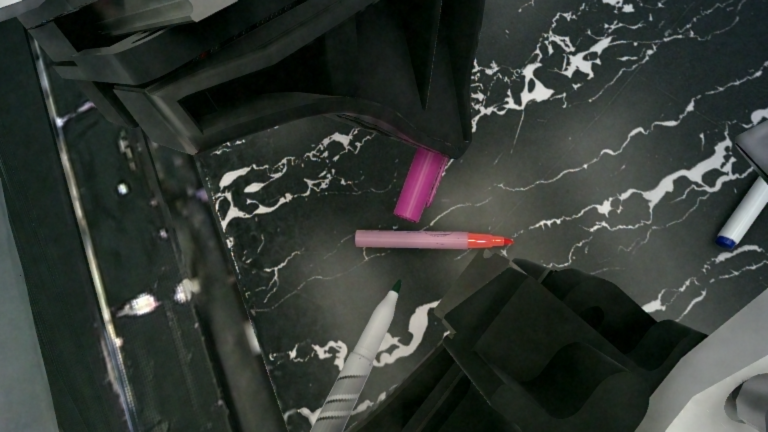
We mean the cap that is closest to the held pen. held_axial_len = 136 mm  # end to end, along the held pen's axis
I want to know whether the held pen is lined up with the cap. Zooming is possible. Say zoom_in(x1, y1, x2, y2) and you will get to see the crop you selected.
zoom_in(320, 190, 470, 340)
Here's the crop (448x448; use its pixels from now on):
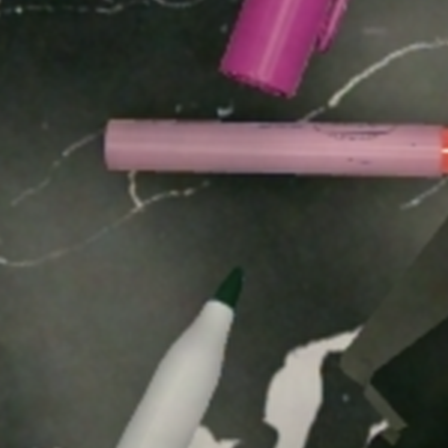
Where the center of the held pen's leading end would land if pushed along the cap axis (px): (301, 105)
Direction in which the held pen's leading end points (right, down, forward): [0.43, -0.75, 0.50]
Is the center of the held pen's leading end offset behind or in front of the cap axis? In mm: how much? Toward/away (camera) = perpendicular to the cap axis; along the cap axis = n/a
Can't tell exactly from this view: probably between 4.0 mm behind and 24.0 mm behind. A closer look or another angle would help.
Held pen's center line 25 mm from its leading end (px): (163, 425)
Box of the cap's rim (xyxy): [225, 71, 287, 96]
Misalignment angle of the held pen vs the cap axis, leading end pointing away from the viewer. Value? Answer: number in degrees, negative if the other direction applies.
27
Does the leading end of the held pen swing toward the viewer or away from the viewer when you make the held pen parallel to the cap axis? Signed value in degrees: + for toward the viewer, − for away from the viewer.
27
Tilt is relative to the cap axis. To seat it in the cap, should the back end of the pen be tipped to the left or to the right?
right
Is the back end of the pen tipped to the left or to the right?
left
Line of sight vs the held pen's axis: 66°
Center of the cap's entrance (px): (255, 83)
